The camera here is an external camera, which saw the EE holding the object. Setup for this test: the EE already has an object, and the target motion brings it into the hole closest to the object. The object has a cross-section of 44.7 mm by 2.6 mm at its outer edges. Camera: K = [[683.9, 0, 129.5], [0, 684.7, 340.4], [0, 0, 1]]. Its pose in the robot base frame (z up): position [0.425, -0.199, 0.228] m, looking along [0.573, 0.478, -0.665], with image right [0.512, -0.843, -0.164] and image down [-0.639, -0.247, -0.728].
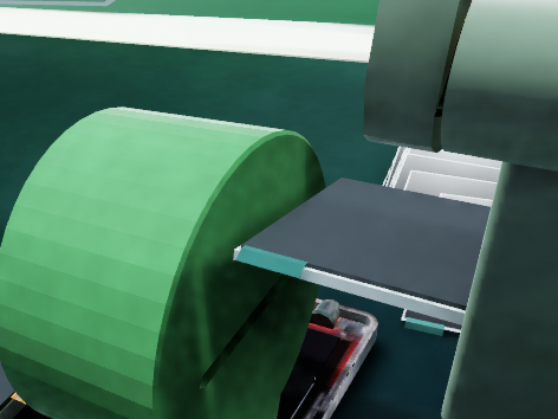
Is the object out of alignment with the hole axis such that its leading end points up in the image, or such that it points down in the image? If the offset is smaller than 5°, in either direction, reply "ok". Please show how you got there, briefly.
Leading end at [288, 214]
20 mm back along its center line: [399, 239]
If it were straight, that would be at [399, 237]
The difference has a component of 2.0 px down in the image
At about 6.15 px/mm, that's 2.0 / 6.15 = 0.3 mm
Its tail end leans asin(0.3 / 20) = 1° that way, so its leading end points up in the image
Answer: ok
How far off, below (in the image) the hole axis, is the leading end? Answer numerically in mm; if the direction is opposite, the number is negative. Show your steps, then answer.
Leading end at [288, 214], hole at [255, 314]
Gap along the axis ≈ 5.9 mm
Pushed straight in, it lands at [259, 208]
Its miss has a component of 103.9 px up in the image
Scale that way ≈ 5.16 px/mm
Offset = 103.9 / 5.16 = 20.1 mm
Answer: -20.1
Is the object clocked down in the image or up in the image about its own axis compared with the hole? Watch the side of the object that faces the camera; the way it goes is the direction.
Up
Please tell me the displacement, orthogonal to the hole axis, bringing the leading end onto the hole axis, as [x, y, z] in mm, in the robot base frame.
[-3.6, 0.2, -23.4]
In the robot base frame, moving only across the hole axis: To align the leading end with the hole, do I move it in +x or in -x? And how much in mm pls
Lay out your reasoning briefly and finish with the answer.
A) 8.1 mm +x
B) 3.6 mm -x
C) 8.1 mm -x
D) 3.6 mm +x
Move down in the image ≈ 20.1 mm, along [-0.65, 0.04, -0.76]
Move away from the camera ≈ 12.5 mm, along [0.76, -0.05, -0.65]
x: 20.1 × -0.65 + 12.5 × 0.76 = -3.6 mm
Answer: B
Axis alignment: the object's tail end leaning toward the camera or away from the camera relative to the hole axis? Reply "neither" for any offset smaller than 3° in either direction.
neither
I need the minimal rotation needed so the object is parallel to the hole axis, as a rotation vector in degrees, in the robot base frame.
[-1, 0, 0]
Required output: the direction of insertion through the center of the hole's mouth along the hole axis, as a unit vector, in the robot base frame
[0.07, 1.00, 0.00]
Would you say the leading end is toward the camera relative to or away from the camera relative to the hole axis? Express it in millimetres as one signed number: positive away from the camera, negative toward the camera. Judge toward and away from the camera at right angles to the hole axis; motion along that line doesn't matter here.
-12.5
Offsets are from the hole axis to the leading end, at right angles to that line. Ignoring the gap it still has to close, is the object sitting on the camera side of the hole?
Yes
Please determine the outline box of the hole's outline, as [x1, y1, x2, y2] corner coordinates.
[199, 253, 302, 388]
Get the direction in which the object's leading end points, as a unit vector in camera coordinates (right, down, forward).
[-0.80, -0.30, 0.51]
